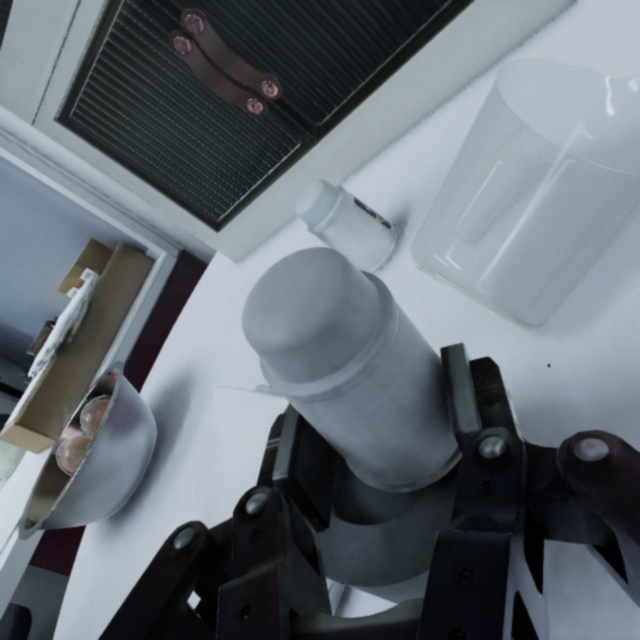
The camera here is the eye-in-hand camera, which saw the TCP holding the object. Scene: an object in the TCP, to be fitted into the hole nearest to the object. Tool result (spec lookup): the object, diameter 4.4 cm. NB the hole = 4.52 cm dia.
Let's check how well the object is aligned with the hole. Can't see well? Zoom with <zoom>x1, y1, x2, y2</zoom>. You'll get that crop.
<zoom>230, 240, 620, 630</zoom>
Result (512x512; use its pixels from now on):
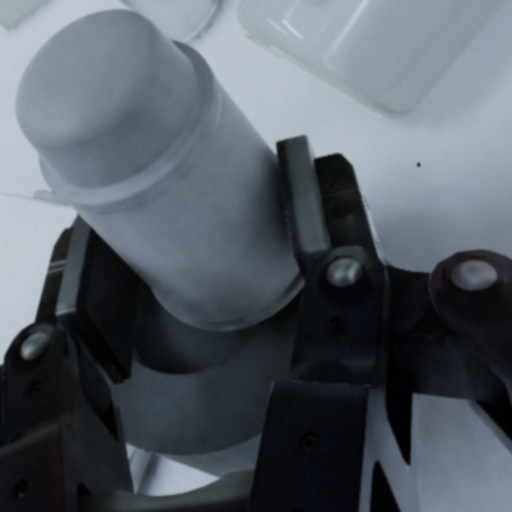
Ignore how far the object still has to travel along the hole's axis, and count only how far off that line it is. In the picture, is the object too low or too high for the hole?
It's too high in the picture.
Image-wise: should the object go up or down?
Down
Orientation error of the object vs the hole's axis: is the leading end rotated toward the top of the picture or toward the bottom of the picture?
down
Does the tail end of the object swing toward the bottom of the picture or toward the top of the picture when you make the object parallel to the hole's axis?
down
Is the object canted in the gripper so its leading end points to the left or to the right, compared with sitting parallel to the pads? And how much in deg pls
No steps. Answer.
right, 5°
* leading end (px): (231, 242)
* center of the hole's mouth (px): (182, 277)
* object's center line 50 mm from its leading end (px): (130, 127)
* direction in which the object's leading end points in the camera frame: [0.50, 0.58, 0.65]
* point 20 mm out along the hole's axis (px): (148, 247)
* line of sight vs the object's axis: 35°
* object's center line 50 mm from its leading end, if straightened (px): (143, 143)
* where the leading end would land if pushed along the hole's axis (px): (234, 246)
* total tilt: 6°
